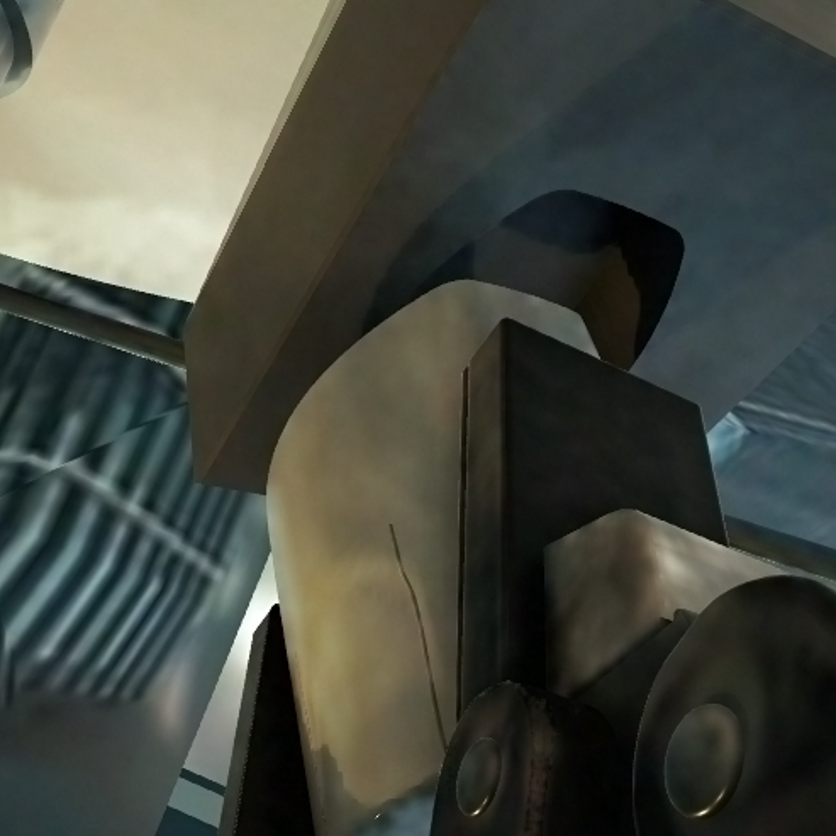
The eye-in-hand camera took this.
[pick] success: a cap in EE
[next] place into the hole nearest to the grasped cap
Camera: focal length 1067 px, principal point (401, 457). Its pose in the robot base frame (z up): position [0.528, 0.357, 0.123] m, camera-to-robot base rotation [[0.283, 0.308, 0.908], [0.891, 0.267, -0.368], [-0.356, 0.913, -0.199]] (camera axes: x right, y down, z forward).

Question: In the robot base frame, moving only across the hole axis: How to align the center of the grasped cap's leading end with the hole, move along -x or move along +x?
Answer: +x

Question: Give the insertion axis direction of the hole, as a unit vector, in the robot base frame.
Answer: [0.27, -0.59, -0.76]

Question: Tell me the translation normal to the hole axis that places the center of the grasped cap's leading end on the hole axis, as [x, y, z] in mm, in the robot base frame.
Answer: [4.7, 10.3, -6.3]

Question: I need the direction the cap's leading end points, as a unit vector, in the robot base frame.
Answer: [0.26, -0.59, -0.76]

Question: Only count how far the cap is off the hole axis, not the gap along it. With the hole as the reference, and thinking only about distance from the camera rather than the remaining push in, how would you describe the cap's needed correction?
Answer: Further from the camera

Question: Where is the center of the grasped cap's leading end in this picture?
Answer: (415, 434)

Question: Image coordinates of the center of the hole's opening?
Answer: (506, 359)

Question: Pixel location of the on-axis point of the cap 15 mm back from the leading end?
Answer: (443, 544)

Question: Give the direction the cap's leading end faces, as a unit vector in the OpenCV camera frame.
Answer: [-0.18, -0.77, 0.61]

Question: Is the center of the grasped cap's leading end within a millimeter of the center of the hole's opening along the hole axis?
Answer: No

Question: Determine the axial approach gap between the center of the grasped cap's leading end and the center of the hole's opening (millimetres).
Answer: 10

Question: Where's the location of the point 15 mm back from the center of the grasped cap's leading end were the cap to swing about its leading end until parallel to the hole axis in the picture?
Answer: (442, 543)

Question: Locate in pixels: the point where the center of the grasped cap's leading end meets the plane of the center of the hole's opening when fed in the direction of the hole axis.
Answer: (400, 371)
